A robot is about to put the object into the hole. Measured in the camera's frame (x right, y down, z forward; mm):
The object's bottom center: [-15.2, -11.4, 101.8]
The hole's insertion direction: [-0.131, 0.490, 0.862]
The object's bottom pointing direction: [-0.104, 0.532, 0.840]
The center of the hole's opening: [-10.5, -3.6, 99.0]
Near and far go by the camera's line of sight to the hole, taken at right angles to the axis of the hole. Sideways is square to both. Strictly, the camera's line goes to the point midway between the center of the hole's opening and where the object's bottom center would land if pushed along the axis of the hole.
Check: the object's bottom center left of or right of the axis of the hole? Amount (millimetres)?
Left, 5 mm
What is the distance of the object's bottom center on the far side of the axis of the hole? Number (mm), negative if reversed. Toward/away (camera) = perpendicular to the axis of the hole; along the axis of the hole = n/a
8
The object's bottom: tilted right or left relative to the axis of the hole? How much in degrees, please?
Right, 1°
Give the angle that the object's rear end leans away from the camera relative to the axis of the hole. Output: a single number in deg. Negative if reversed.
3
